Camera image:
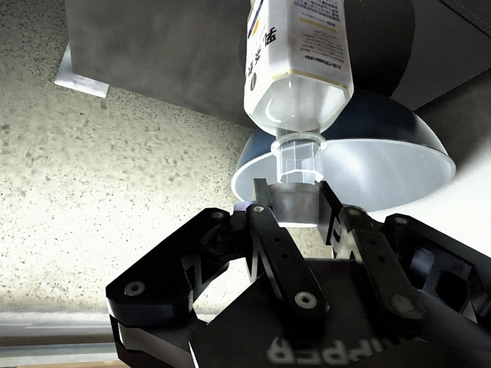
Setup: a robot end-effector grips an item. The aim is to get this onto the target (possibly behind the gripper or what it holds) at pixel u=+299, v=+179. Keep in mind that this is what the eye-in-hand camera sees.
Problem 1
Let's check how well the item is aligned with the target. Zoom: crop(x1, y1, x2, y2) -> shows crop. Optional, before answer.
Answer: crop(240, 140, 340, 240)
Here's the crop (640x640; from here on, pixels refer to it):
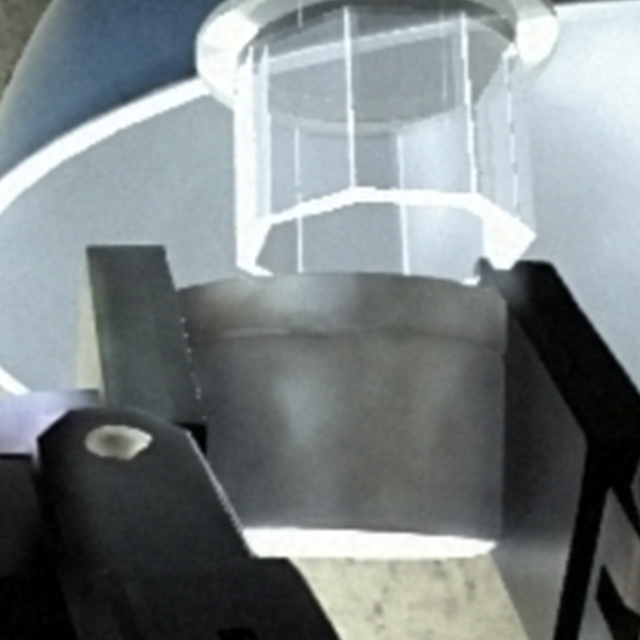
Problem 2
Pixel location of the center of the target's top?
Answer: (381, 251)
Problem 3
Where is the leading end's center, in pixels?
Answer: (327, 305)
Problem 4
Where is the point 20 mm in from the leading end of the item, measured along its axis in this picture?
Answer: (327, 527)
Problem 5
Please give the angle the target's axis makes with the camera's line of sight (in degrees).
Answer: 68°
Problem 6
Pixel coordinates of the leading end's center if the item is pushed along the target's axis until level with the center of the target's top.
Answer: (326, 264)
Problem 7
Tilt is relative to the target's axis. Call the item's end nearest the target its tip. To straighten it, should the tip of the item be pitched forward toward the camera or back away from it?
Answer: The tip should be pitched back away from the camera.
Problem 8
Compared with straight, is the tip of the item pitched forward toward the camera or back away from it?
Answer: The tip is pitched forward toward the camera.
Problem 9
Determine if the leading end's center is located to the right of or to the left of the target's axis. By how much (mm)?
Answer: left, 5.0 mm
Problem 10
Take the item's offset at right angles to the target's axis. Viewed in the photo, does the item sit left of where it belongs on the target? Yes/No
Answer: Yes
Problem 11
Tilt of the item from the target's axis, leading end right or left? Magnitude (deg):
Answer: right, 2°
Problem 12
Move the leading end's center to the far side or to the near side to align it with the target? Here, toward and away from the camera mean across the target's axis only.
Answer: near side
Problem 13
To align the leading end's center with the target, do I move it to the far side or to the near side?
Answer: near side
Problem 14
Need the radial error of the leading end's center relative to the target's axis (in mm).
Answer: 5.7 mm
